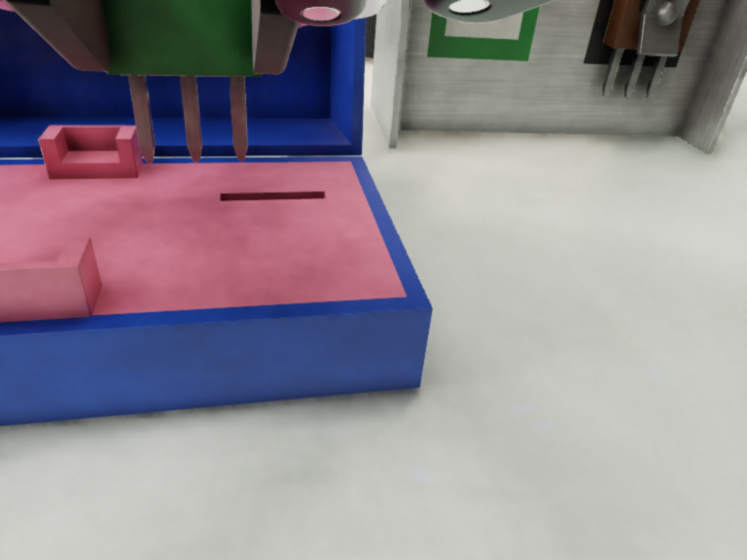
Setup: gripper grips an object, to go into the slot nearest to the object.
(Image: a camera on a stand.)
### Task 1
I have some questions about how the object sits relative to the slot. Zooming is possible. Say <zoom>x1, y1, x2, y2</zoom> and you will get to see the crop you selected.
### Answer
<zoom>0, 0, 420, 420</zoom>
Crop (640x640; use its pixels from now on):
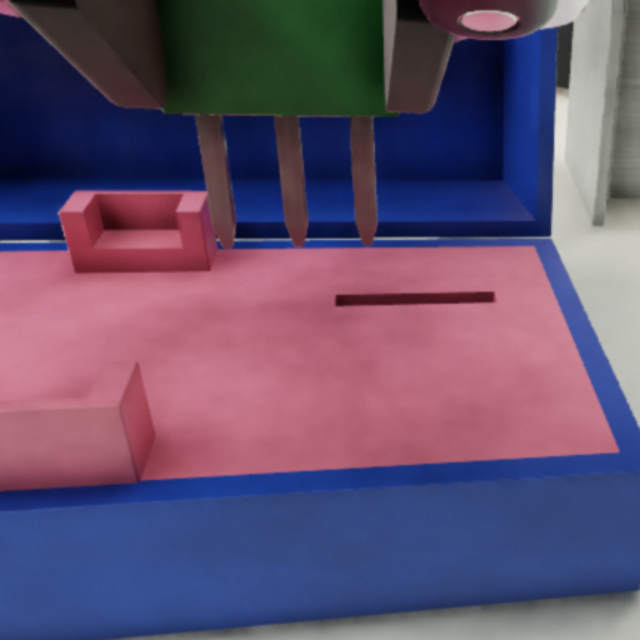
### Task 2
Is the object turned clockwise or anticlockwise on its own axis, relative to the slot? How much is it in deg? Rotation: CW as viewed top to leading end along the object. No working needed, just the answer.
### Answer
Anticlockwise, 2.7°
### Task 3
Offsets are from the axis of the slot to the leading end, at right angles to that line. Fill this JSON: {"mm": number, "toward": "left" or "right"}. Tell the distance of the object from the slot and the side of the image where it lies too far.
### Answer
{"mm": 17.1, "toward": "left"}
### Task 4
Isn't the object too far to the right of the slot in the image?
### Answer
No
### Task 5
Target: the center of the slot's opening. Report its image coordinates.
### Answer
(417, 298)
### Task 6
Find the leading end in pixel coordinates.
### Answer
(299, 246)
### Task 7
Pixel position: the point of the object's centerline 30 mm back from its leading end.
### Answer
(277, 28)
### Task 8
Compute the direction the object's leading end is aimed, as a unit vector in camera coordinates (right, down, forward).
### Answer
[-0.08, 0.83, 0.55]
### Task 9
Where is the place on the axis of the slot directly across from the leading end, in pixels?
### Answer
(416, 250)
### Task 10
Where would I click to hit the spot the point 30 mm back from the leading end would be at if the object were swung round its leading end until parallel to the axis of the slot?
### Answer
(275, 29)
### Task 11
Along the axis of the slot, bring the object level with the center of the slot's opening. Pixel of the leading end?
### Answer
(304, 294)
